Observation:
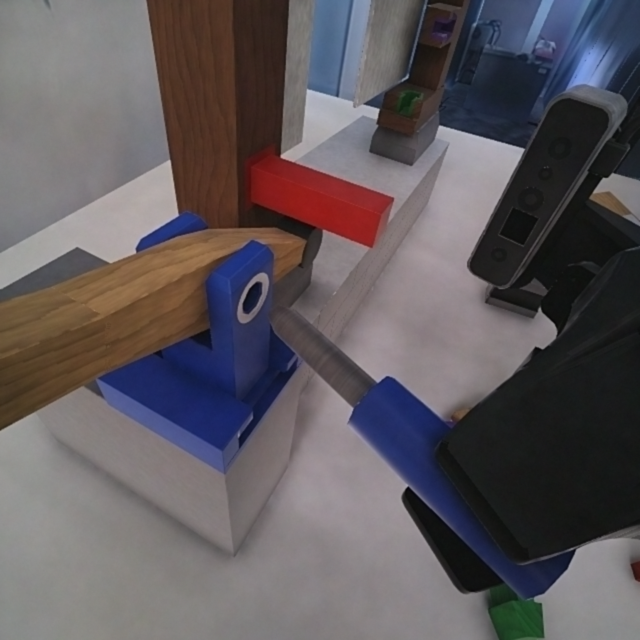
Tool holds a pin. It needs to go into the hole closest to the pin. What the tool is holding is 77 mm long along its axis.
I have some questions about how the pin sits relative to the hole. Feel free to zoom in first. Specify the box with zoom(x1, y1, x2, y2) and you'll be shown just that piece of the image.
zoom(220, 220, 440, 440)
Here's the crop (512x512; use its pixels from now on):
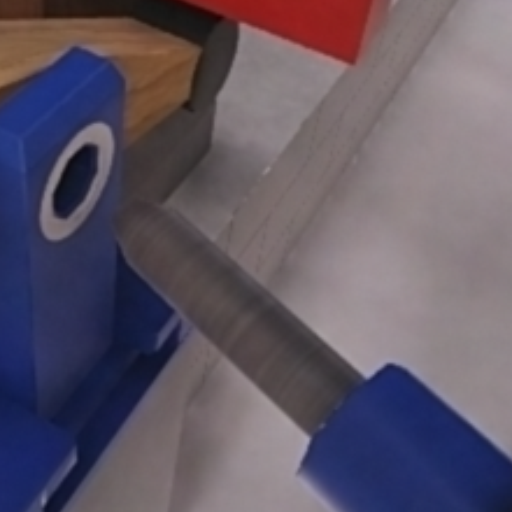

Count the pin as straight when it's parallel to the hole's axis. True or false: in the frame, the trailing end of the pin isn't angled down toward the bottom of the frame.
False

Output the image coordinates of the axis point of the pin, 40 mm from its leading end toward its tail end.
(395, 461)

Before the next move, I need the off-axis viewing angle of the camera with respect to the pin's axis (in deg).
58°

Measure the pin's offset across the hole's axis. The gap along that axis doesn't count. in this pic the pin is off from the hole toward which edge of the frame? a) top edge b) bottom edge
b

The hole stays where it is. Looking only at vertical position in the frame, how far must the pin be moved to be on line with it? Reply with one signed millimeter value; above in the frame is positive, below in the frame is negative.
+0.8 mm

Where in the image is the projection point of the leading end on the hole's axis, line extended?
(136, 209)

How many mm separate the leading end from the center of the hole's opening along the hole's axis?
8.0 mm

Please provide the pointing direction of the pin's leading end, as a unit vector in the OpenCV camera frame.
[-0.68, -0.59, 0.44]

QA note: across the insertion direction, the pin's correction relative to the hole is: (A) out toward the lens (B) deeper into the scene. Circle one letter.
B

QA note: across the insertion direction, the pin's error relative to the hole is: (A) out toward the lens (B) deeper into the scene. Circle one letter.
A

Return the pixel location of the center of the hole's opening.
(78, 181)

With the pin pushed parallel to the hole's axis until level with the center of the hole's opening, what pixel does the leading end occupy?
(65, 183)

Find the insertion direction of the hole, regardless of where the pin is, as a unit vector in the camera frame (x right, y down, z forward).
[-0.88, -0.42, 0.23]

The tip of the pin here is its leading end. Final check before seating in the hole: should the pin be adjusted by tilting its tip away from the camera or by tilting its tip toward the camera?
It should be adjusted by tilting its tip 13° toward the camera.

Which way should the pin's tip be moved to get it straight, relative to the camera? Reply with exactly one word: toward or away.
toward

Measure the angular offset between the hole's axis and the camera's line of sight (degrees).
67°

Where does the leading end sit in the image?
(125, 212)
